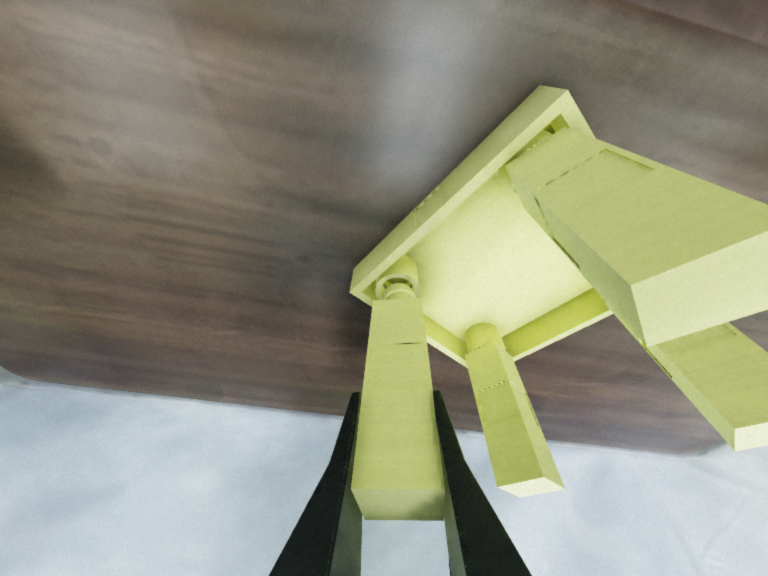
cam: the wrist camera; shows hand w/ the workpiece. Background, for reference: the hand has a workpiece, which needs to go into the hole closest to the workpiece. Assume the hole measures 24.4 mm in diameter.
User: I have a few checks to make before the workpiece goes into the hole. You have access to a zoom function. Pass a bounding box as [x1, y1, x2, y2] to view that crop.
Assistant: [310, 270, 500, 460]
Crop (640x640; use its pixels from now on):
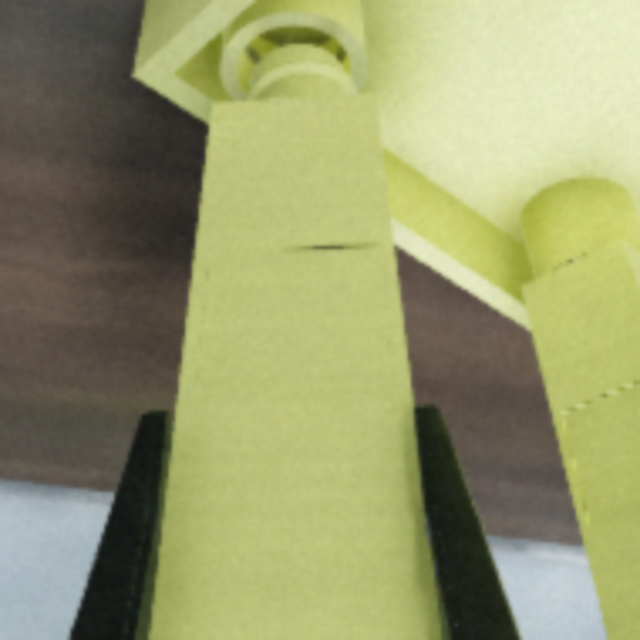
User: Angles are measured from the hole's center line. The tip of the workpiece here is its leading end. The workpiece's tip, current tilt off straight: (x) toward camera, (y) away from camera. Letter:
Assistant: y
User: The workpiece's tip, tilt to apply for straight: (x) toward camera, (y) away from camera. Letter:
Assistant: x
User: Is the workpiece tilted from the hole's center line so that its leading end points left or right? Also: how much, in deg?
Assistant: right, 1°
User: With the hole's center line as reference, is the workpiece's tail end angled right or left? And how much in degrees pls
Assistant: left, 1°
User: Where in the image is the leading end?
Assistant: [298, 81]
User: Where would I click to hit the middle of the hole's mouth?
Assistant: [293, 70]
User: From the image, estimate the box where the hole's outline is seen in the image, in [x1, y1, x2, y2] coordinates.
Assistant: [237, 25, 350, 112]
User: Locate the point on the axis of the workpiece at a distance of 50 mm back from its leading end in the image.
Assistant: [299, 256]
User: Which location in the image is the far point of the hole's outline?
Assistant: [294, 112]
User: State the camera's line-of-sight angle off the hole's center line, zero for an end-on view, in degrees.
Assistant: 40°
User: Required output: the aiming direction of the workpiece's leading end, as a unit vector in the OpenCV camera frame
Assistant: [0.04, -0.57, 0.82]
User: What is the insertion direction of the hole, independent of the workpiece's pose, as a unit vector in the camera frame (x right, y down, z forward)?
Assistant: [0.02, -0.64, 0.77]
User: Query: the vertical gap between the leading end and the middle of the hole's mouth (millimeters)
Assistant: 4.0 mm
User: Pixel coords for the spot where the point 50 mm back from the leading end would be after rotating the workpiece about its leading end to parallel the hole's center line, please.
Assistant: [303, 273]
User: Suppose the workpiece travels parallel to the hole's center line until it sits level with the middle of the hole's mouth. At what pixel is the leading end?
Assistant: [297, 69]
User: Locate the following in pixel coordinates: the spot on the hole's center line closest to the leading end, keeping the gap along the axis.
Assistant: [293, 82]
